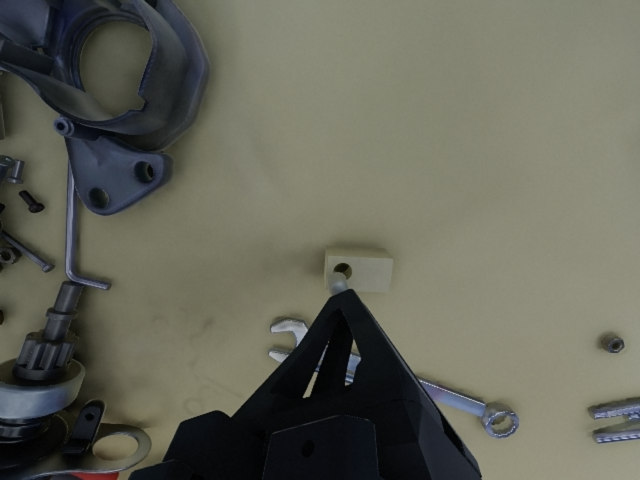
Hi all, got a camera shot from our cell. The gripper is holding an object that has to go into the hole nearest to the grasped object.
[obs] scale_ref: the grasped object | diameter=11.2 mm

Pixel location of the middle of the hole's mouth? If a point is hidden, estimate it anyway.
[342, 272]
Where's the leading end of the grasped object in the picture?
[336, 279]
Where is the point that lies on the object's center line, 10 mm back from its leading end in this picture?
[339, 291]
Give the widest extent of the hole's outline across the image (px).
19 px
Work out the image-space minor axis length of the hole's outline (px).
18 px
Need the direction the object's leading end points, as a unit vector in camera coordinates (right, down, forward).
[-0.10, -0.56, 0.82]
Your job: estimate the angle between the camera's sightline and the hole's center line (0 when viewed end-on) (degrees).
21.5°
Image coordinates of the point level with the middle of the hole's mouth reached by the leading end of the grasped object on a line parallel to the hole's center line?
[335, 273]
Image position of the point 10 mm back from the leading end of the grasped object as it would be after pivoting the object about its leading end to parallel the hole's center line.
[338, 286]
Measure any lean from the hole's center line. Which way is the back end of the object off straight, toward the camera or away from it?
Away from the camera, by 20.3°.
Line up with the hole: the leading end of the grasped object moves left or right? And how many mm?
right, 4.7 mm
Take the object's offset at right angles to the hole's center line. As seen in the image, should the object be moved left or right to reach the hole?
Right
